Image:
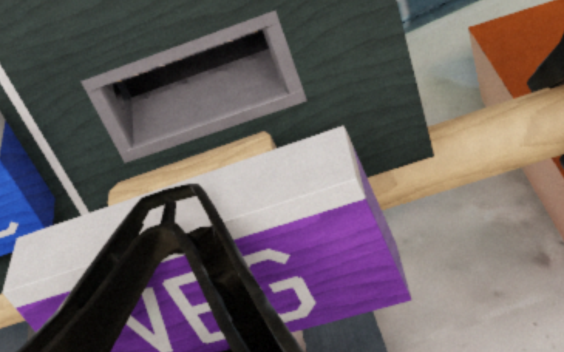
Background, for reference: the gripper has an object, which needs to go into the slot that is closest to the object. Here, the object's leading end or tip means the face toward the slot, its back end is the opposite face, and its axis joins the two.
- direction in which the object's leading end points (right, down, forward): [0.06, -0.58, 0.81]

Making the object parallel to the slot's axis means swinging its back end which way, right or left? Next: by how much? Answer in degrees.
6° right

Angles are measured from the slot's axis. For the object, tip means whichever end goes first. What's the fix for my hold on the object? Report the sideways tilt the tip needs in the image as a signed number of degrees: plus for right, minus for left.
-6°
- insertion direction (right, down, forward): [-0.04, -0.58, 0.82]
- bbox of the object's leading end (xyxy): [115, 127, 292, 227]

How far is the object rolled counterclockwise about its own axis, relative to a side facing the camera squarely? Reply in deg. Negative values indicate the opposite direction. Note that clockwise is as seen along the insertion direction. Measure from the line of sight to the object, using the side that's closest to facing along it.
24
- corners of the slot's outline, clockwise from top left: x=101, y=88, x=263, y=29, x=287, y=94, x=132, y=147
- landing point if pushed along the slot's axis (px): x=194, y=126
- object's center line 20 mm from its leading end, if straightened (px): x=212, y=240
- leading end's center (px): x=202, y=180
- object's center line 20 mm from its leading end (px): x=203, y=240
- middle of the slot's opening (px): x=195, y=91
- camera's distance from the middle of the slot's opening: 20.0 cm

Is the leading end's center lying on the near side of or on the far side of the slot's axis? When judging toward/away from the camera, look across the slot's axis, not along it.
far side

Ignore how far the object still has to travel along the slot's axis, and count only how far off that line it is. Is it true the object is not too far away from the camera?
No

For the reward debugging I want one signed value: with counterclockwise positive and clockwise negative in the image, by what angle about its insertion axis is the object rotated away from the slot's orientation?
5°

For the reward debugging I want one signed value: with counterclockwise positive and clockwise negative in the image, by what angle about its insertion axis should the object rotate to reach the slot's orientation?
-5°
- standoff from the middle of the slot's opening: 21.7 mm
